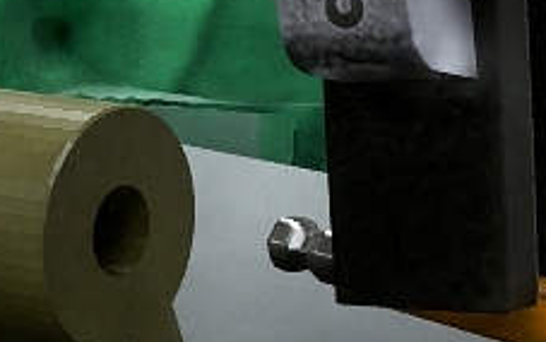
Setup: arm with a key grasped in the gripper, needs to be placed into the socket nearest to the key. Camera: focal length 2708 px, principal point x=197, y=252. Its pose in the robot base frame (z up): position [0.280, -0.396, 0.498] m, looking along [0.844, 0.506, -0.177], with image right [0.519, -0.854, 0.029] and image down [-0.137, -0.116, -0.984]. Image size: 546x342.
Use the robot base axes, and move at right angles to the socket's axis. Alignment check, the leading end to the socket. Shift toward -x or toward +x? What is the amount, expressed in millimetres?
+x, 2 mm

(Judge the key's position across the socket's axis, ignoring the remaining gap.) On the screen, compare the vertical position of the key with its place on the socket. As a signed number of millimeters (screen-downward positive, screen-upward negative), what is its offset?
-2 mm

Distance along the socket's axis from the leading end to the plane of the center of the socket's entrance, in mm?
24 mm

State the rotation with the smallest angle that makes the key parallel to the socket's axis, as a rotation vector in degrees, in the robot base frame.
[-6, 1, 1]

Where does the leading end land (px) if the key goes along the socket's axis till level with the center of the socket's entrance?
x=108, y=213

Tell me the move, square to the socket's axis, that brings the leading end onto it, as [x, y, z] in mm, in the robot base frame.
[2.4, -0.2, -2.3]

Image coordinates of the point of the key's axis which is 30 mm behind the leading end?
x=511, y=305

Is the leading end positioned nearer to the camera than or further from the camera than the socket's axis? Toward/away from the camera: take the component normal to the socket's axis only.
Nearer

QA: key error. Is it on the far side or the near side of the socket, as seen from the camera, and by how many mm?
Near side, 3 mm

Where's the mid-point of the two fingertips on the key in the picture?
x=469, y=309

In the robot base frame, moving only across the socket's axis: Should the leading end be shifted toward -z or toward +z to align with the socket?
-z

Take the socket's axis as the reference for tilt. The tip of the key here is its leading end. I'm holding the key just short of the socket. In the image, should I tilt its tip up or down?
Down

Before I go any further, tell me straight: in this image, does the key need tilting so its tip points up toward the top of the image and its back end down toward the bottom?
No

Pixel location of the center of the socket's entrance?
x=121, y=230

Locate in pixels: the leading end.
x=278, y=239

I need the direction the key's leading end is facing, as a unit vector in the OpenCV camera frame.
[-0.79, -0.23, 0.57]

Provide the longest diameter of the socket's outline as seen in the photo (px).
93 px

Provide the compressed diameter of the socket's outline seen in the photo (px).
56 px
